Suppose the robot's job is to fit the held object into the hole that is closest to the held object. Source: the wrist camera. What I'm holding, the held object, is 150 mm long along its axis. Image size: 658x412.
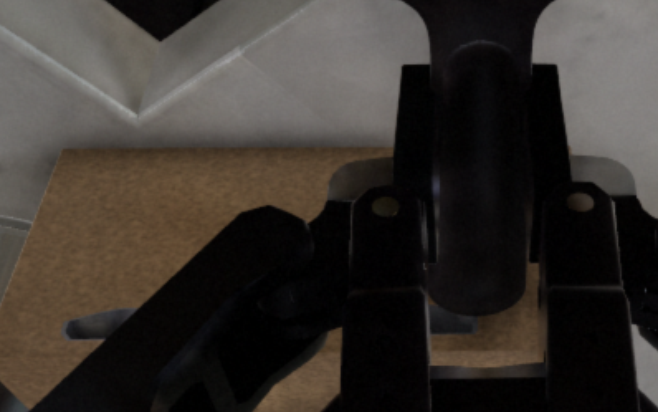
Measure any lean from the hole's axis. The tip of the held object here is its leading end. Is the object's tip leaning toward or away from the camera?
It's leaning toward the camera.
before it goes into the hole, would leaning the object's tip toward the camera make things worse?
yes
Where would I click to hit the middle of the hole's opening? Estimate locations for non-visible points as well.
(419,319)
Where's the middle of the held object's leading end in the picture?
(476,312)
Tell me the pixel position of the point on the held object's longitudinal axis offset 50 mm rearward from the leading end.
(474,170)
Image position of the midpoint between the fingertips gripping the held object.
(478,102)
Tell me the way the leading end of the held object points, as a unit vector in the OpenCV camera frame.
[-0.02, 0.71, 0.70]
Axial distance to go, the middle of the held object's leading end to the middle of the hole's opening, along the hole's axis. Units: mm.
2 mm
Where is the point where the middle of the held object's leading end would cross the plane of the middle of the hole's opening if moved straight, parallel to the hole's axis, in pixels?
(476,317)
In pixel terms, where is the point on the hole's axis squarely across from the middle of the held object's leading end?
(419,315)
